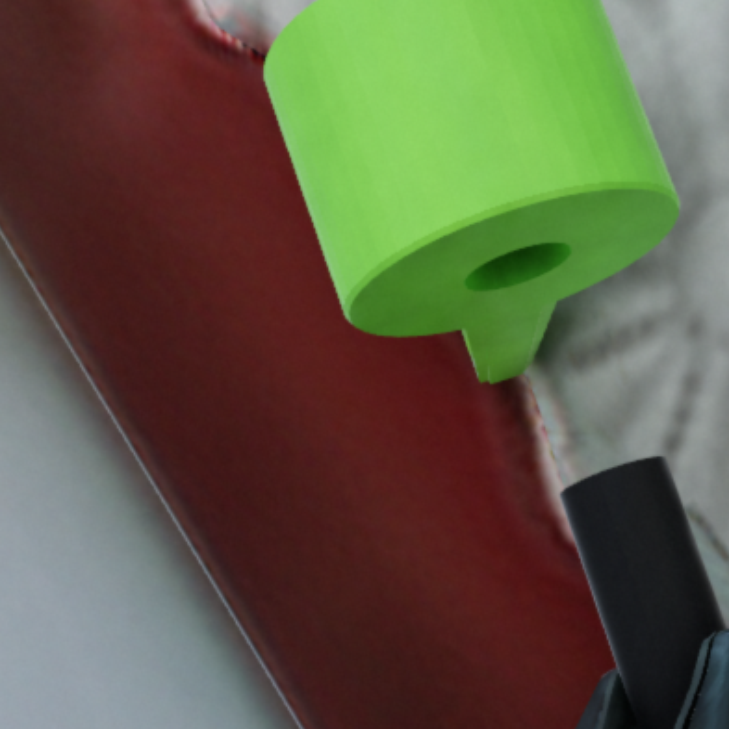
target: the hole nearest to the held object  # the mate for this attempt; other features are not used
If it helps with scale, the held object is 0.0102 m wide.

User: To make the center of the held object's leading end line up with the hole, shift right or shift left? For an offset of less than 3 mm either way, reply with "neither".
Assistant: neither

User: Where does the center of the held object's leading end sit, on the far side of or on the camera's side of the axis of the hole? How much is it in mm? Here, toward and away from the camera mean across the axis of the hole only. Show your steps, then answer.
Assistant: Leading end at (613, 477), hole at (518, 267)
Gap along the axis ≈ 24.2 mm
Pushed straight in, it lands at (524, 235)
Its miss has a component of 28.1 px towards the camera
Scale that way ≈ 3.15 px/mm
Offset = 28.1 / 3.15 = 8.9 mm
Answer: camera's side, 8.9 mm

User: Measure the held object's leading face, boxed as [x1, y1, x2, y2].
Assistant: [559, 456, 666, 497]

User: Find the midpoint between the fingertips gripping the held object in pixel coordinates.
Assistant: (704, 692)

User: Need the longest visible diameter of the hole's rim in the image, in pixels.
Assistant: 114 px

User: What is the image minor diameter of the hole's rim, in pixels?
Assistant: 33 px

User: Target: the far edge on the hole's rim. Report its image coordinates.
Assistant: (524, 282)

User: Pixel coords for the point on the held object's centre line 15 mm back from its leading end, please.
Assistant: (668, 635)

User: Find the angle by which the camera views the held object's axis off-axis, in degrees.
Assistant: 81°

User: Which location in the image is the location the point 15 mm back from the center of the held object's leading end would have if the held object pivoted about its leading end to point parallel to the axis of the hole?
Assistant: (671, 634)

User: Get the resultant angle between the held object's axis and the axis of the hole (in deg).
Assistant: 2°
